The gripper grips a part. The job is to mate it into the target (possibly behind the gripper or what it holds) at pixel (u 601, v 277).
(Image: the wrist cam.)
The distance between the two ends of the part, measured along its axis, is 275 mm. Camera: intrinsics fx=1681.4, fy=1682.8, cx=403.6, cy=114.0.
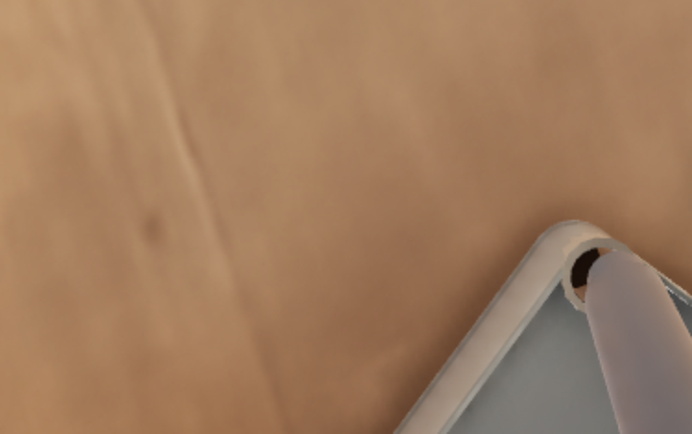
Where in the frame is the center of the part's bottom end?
(618, 281)

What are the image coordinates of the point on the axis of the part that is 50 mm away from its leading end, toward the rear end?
(642, 341)

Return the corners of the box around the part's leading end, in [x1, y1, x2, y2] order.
[587, 251, 649, 311]

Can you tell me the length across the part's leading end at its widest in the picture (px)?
62 px

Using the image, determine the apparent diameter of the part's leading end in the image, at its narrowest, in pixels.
60 px

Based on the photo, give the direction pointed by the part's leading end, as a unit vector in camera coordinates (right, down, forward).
[0.04, -0.11, 0.99]

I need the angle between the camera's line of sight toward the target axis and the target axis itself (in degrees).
8°

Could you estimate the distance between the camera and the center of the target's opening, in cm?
35.3 cm

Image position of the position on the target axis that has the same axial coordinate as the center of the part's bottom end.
(605, 279)

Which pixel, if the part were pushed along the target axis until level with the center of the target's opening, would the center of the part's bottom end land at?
(614, 279)

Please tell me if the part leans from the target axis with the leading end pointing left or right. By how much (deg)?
Right, 2°

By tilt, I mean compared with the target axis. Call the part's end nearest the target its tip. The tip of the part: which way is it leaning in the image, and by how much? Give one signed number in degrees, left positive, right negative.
-2°

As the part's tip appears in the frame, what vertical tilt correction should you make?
Tip tilted down

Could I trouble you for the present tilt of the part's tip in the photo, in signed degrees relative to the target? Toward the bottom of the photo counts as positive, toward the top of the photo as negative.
-8°

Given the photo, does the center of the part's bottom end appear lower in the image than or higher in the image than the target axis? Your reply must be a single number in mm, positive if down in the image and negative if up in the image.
0.4

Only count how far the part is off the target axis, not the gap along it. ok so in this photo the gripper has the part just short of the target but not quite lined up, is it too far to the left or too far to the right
too far to the right
